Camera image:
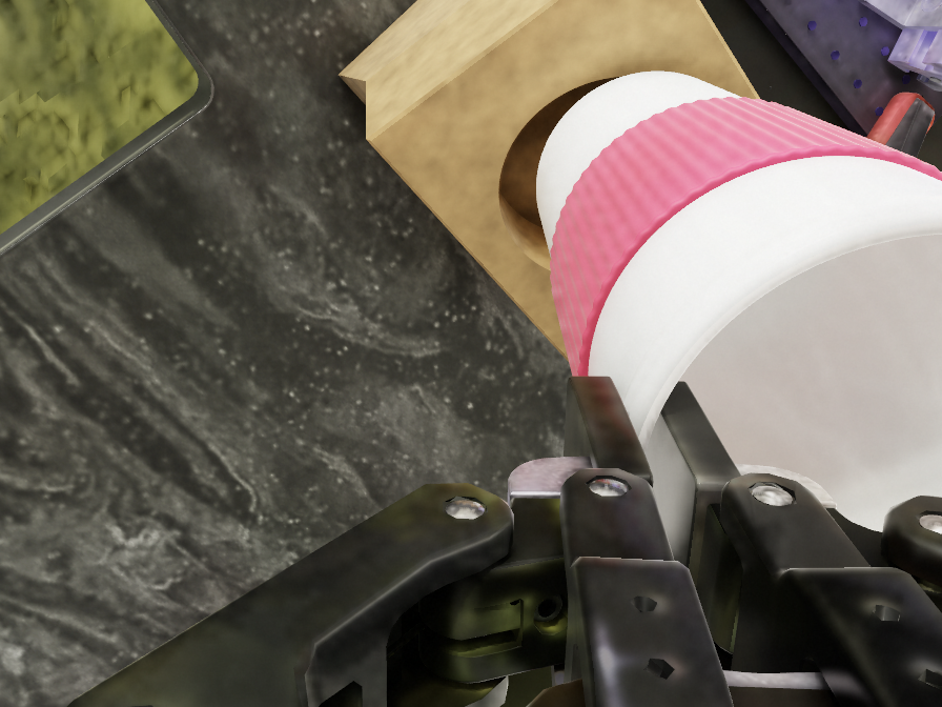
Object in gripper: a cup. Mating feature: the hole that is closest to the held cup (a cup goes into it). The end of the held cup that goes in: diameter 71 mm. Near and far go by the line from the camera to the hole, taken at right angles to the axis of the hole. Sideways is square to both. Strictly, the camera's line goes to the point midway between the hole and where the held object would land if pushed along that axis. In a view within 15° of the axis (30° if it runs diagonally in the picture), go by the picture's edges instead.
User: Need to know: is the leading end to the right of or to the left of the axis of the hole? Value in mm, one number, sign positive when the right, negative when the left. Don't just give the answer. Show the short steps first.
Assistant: Leading end at [643, 179], hole at [613, 185]
Gap along the axis ≈ 7.3 mm
Pushed straight in, it lands at [638, 168]
Its miss has a component of 29.3 px to the right
Scale that way ≈ 3.25 px/mm
Offset = 29.3 / 3.25 = 9.0 mm
=> 9.0
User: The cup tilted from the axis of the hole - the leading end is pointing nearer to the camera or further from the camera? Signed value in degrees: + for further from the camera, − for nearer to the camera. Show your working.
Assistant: Leading end at [643, 179]
50 mm back along its center line: [691, 235]
If it were straight, that would be at [687, 269]
The difference has a component of 26.6 px nearer to the camera
At about 3.01 px/mm, that's 26.6 / 3.01 = 8.8 mm
Its back end leans asin(8.8 / 50) = 10° that way, so its leading end points further from the camera
=> 10
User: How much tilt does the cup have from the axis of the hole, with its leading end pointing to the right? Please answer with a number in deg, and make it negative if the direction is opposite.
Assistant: -5
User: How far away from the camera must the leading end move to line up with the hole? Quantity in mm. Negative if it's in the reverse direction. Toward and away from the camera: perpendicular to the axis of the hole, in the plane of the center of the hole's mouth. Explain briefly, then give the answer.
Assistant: Leading end at [643, 179], hole at [613, 185]
Gap along the axis ≈ 7.3 mm
Pushed straight in, it lands at [638, 168]
Its miss has a component of 4.9 px nearer to the camera
Scale that way ≈ 2.68 px/mm
Offset = 4.9 / 2.68 = 1.8 mm
=> 1.8
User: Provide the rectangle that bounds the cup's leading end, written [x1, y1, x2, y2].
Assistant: [536, 70, 751, 279]
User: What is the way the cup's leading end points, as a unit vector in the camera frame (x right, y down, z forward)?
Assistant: [-0.03, -0.41, 0.91]
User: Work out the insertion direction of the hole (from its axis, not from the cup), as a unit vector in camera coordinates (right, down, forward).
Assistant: [-0.03, -0.58, 0.81]
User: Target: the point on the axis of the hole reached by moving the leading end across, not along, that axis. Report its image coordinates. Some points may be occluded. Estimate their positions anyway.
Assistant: [618, 196]
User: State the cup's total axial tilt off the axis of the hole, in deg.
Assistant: 11
